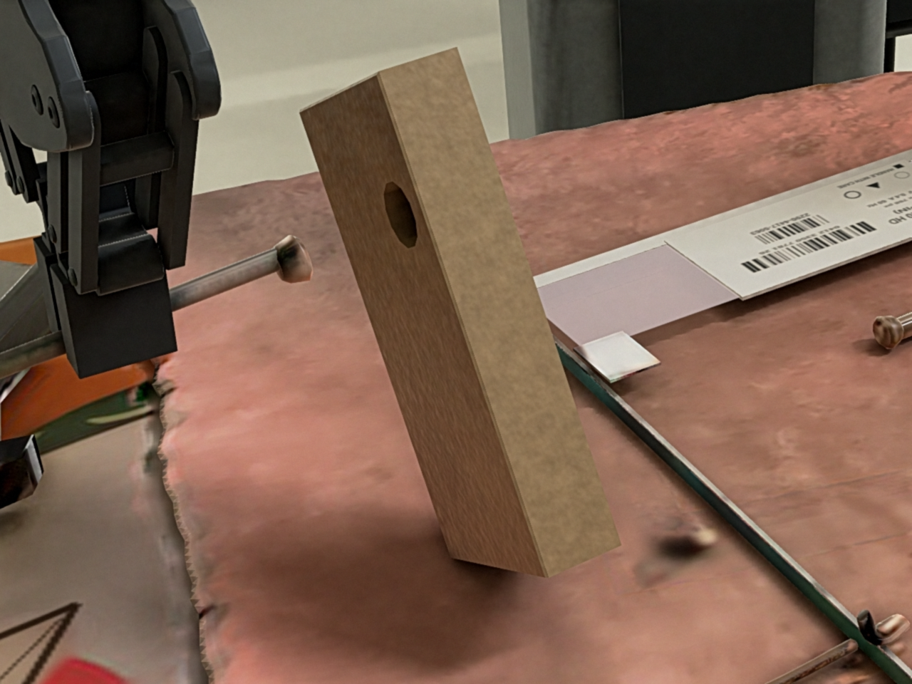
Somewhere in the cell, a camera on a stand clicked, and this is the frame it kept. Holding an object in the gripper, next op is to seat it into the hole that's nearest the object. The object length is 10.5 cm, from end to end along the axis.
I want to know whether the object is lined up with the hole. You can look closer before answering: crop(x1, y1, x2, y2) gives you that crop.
crop(80, 90, 470, 480)
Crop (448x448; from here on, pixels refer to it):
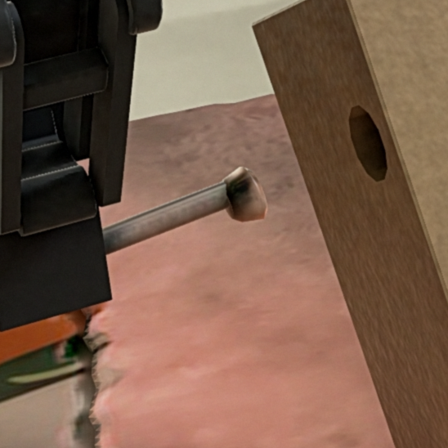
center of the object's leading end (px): (258,190)
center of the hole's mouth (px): (367,143)
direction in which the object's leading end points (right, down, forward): [0.88, -0.37, 0.29]
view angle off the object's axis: 76°
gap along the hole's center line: 17.8 mm
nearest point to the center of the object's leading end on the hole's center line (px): (269,178)
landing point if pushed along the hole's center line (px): (354,156)
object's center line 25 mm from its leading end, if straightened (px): (115,240)

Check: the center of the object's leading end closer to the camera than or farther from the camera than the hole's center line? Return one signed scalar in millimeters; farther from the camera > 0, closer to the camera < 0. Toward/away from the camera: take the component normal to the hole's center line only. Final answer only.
7.6

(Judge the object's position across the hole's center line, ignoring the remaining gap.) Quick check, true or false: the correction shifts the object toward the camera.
True

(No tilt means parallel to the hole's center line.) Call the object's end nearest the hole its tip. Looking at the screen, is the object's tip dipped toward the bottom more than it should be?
No

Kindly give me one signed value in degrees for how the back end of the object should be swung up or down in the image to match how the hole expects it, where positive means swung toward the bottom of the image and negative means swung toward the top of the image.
-2°

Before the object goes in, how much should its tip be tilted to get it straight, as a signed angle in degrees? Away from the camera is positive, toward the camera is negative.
+4°

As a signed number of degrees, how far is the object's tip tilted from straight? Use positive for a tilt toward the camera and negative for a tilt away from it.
+4°
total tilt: 5°
